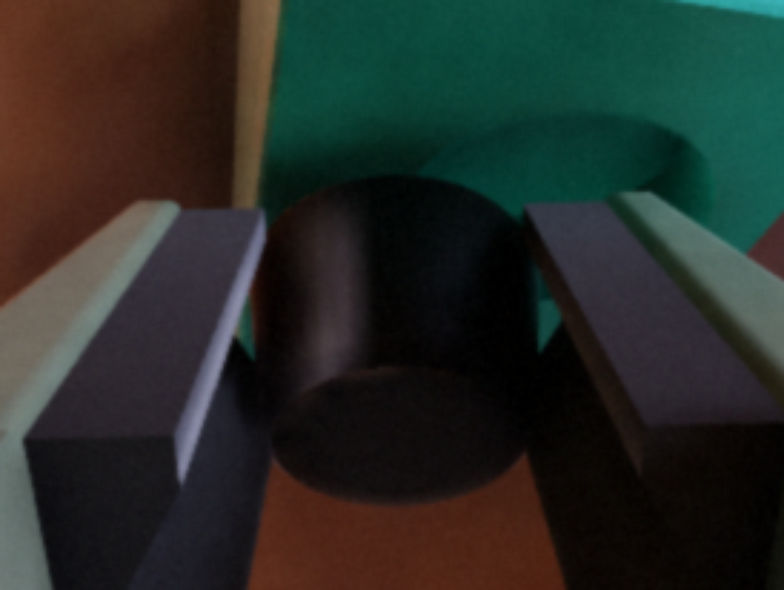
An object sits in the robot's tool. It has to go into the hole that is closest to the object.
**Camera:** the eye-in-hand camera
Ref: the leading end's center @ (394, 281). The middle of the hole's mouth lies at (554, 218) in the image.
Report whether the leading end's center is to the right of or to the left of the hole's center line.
Left

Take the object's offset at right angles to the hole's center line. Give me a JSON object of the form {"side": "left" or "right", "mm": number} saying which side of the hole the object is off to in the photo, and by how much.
{"side": "left", "mm": 16.5}

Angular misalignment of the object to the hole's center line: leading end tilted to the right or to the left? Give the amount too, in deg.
2° left

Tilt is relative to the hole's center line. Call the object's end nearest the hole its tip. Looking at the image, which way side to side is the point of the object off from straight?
Left

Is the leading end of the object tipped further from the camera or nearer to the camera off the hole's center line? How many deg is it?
10° further
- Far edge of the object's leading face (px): (407, 368)
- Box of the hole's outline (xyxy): [399, 111, 714, 299]
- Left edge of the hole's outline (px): (398, 228)
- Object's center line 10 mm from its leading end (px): (396, 360)
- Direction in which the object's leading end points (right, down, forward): [-0.03, -0.85, 0.52]
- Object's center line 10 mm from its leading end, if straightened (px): (395, 370)
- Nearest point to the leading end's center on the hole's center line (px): (559, 278)
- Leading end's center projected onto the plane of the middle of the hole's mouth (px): (393, 221)
